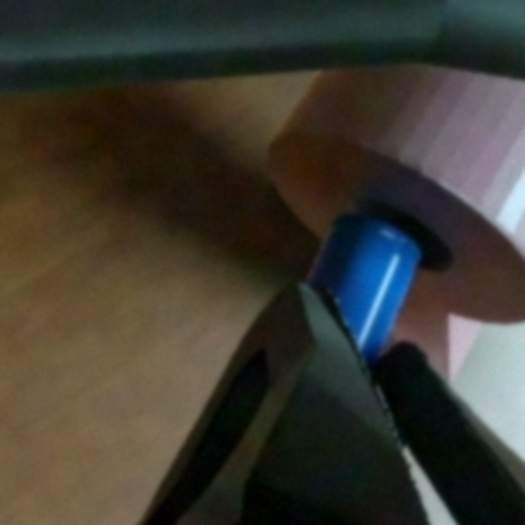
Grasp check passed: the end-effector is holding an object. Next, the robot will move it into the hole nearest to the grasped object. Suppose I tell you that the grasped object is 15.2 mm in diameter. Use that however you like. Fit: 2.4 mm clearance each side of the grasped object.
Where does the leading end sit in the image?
[376, 238]
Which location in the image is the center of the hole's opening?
[400, 235]
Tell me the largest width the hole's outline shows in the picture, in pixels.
121
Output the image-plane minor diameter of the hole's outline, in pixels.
44
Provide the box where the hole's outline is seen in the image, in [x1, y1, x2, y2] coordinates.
[347, 198, 454, 271]
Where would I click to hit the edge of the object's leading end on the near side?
[385, 222]
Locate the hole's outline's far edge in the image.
[389, 253]
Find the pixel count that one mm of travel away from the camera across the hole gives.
2.2
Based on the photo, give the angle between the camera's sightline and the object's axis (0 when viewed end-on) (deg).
69
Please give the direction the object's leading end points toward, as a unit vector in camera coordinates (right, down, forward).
[0.36, -0.83, 0.43]
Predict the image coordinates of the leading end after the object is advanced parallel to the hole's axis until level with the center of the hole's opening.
[388, 218]
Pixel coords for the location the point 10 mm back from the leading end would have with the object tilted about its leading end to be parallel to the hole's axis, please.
[344, 290]
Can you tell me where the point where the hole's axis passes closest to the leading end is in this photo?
[388, 255]
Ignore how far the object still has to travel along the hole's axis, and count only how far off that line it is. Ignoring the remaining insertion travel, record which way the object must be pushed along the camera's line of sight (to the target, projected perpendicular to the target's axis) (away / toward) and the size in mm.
Away, 4.0 mm
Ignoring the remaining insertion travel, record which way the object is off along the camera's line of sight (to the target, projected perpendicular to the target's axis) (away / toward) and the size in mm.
Toward, 4.0 mm
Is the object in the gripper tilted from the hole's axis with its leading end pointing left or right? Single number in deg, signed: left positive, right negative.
8
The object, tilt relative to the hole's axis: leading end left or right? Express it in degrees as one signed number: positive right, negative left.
-8
